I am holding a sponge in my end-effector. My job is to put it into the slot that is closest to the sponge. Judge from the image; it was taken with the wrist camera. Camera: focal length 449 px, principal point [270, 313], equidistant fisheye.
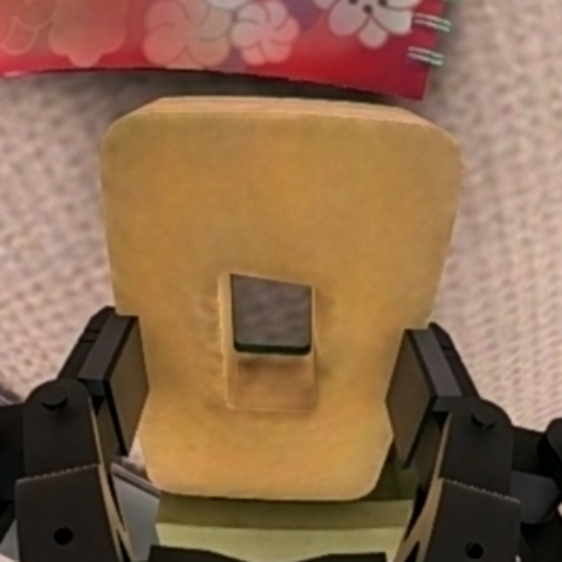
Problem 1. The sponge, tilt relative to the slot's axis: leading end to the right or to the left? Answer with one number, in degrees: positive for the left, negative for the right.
-2

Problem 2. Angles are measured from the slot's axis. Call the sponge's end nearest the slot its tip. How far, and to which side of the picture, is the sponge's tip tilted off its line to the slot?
2° to the right

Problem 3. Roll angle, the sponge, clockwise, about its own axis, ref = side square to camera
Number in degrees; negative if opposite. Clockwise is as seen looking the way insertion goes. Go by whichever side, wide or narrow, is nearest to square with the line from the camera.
-1

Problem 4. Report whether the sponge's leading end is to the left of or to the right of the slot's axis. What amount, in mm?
18.3 mm left

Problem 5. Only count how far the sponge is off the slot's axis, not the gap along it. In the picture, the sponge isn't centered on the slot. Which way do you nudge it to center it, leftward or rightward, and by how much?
Rightward, 18.3 mm

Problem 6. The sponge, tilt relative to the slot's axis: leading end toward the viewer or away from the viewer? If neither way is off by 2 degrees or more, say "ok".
ok

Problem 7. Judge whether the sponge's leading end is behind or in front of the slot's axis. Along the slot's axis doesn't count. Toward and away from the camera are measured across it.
In front

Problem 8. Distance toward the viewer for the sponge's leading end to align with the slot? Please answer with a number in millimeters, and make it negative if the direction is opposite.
-5.1

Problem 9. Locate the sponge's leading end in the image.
[261, 465]

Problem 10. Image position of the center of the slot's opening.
[316, 465]

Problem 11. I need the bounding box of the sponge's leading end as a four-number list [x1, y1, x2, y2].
[162, 429, 358, 501]

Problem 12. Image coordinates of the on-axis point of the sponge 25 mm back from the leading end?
[264, 415]

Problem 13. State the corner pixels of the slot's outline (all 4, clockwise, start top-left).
[213, 427], [406, 432], [425, 499], [206, 498]

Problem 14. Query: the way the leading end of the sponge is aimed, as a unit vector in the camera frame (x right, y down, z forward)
[-0.05, 0.83, 0.55]

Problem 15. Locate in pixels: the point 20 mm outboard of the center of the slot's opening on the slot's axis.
[326, 427]

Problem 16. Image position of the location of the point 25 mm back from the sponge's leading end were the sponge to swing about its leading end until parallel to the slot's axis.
[267, 416]

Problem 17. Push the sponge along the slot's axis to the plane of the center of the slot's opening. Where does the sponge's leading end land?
[261, 467]

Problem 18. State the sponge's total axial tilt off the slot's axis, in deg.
2
